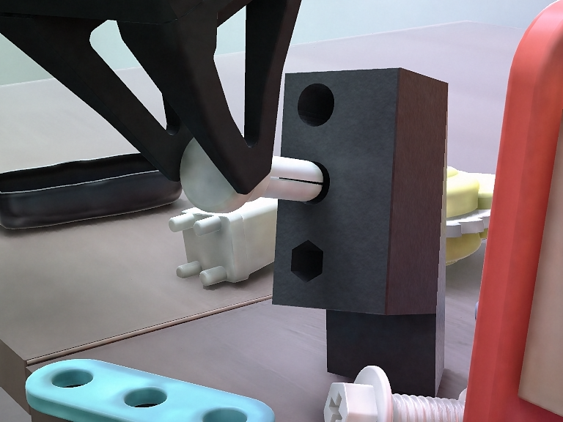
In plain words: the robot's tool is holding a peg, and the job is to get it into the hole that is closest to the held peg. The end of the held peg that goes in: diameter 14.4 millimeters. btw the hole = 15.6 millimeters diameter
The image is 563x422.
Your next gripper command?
It's lined up and straight, so slide it straight in.
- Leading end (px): (309, 181)
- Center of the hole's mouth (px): (311, 182)
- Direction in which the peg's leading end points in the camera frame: [0.58, 0.05, 0.81]
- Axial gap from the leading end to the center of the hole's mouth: 1.4 mm
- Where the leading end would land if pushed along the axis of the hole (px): (311, 181)
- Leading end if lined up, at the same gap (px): (309, 182)
